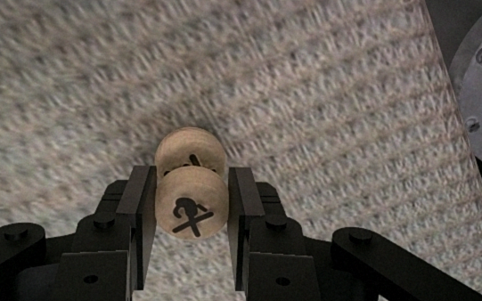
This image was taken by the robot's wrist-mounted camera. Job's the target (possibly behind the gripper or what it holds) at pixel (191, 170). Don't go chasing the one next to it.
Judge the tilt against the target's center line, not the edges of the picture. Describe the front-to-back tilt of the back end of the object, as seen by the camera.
Leaning away from the camera

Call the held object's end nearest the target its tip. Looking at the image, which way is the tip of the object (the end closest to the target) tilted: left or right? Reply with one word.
right

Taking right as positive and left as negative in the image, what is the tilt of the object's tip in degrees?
5°

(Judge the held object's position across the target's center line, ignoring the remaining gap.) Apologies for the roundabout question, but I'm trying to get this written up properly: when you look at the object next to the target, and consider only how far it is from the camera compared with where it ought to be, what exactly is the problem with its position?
It's too far from the camera
